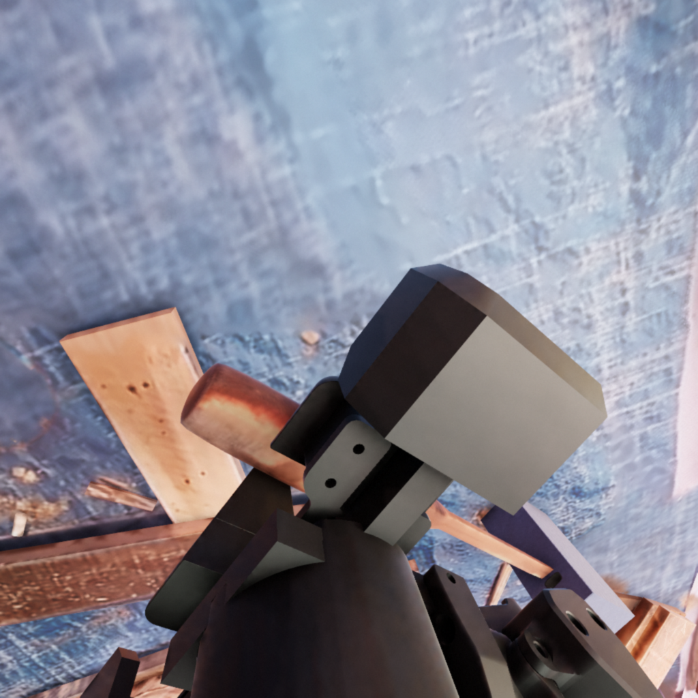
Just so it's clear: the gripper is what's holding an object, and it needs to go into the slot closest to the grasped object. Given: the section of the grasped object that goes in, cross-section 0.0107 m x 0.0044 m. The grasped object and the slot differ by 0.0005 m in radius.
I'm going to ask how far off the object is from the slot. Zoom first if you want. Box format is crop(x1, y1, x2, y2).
crop(490, 510, 590, 610)
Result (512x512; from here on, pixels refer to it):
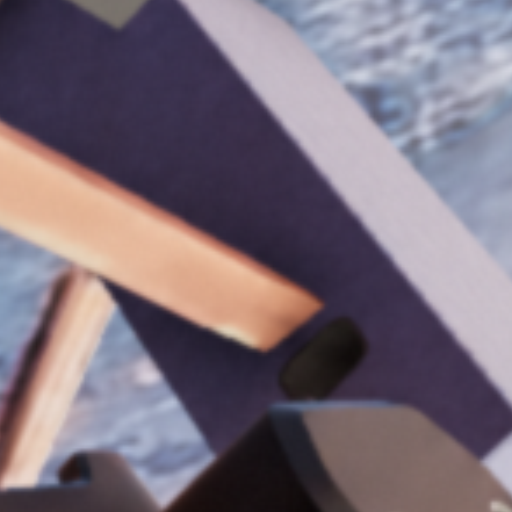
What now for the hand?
Turn the object 5 degrees counterclockwise, as seen from its rear end. Move the object 2.2 mm down in the image and 3.4 mm closer to the camera. Then push it straight in.
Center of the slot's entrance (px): (323, 362)
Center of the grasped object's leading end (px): (293, 326)
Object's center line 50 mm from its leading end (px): (50, 194)
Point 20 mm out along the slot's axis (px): (232, 313)
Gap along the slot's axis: 2.7 mm
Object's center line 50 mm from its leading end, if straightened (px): (54, 195)
